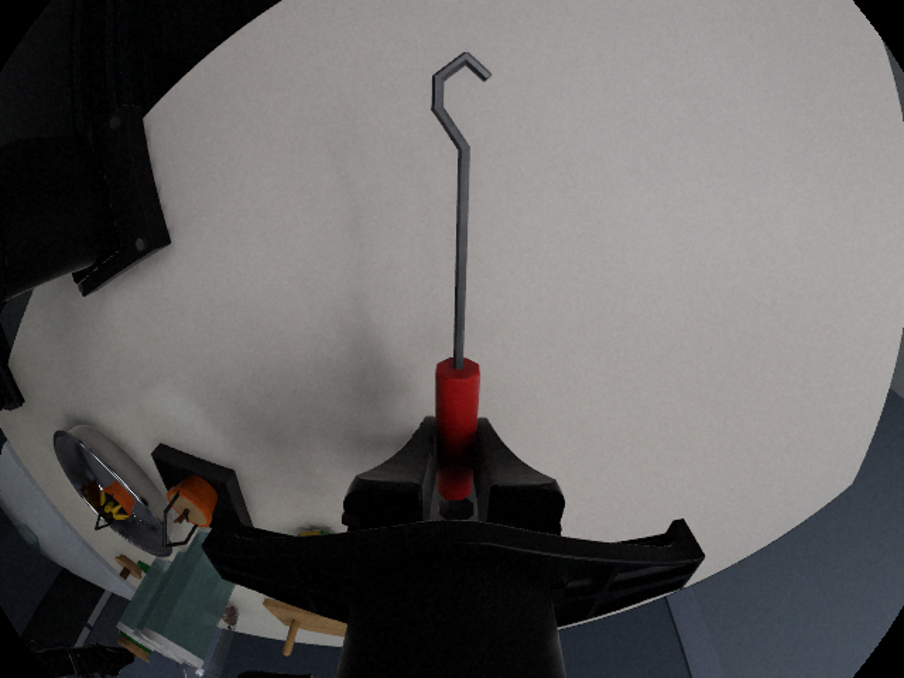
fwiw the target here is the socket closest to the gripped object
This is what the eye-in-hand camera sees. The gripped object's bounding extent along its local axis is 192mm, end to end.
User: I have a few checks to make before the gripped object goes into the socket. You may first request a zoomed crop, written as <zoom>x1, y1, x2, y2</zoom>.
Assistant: <zoom>350, 390, 560, 600</zoom>
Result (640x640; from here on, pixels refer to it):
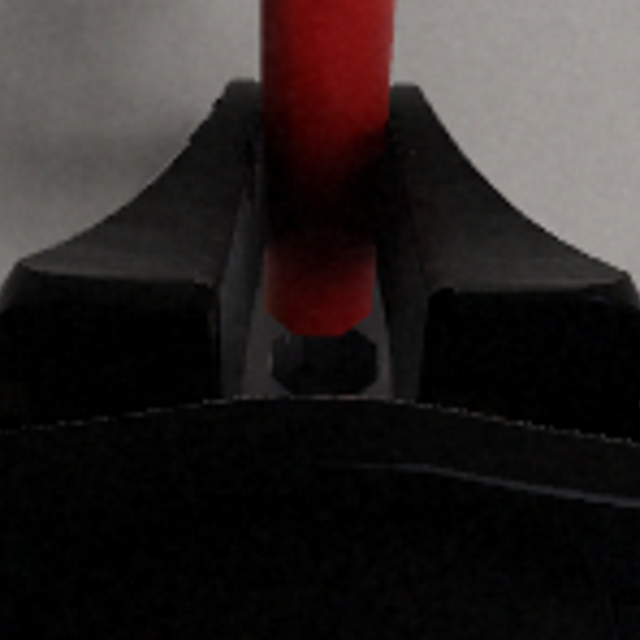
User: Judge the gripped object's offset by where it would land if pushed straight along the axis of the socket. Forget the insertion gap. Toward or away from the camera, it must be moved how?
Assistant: Away from the camera
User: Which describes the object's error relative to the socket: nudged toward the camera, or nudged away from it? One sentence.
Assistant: It's nudged toward the camera.
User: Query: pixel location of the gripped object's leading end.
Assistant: (317, 299)
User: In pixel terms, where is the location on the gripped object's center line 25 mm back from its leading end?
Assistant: (321, 197)
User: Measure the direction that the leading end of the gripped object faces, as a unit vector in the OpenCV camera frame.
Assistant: [-0.02, 0.90, 0.44]
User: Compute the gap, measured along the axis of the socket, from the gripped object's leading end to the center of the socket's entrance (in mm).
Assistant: 20.4
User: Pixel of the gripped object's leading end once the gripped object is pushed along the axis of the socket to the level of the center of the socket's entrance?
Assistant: (313, 370)
